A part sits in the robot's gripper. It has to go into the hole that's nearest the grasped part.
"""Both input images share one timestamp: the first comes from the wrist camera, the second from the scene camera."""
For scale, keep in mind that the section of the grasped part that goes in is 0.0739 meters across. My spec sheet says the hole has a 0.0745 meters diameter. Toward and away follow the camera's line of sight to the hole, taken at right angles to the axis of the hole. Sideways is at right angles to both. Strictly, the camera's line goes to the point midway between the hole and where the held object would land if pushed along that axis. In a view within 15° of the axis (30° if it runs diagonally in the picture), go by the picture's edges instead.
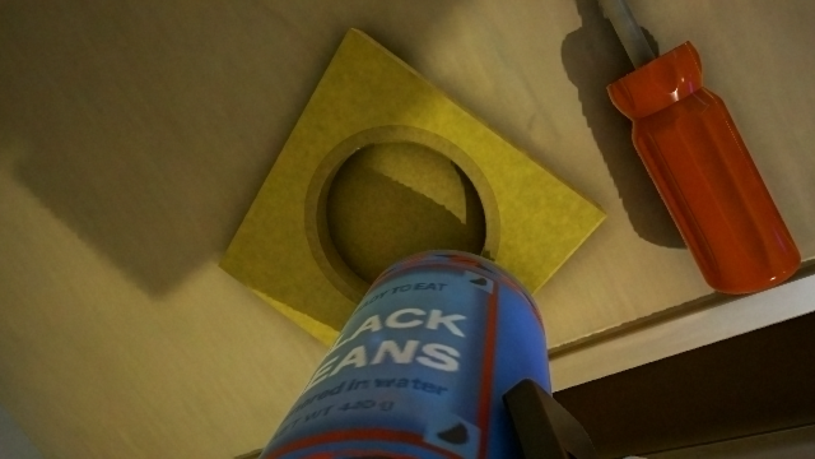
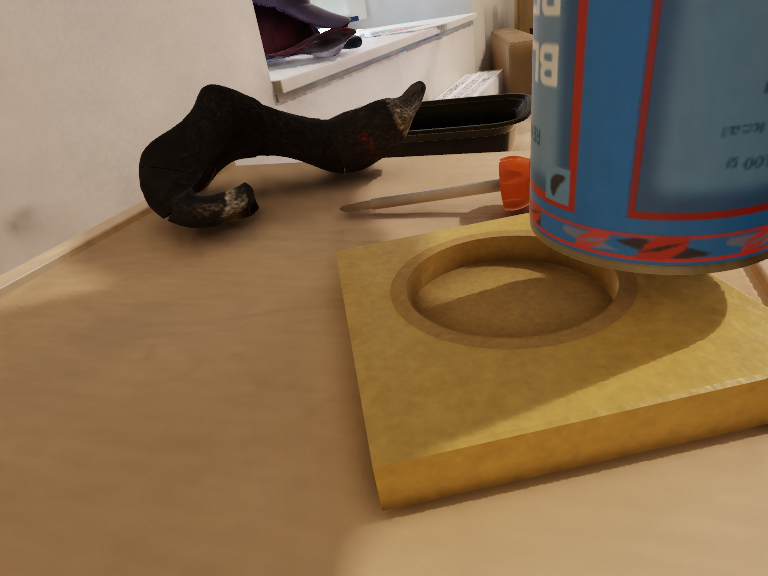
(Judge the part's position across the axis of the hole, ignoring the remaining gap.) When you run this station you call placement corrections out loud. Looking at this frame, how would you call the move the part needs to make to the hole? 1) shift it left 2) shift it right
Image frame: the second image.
1
